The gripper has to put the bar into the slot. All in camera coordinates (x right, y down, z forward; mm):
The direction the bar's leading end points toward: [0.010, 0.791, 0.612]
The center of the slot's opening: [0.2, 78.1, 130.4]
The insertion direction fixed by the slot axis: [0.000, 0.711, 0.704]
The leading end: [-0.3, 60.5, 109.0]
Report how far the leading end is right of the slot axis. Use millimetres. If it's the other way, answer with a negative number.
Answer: -0.5

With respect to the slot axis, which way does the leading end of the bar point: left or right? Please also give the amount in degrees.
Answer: Right, 0.6°

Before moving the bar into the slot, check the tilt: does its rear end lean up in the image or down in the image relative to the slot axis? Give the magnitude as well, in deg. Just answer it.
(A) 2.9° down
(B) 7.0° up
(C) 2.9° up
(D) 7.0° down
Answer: B

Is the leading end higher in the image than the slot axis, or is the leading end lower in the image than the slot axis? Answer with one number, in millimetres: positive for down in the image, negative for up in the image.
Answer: 2.8
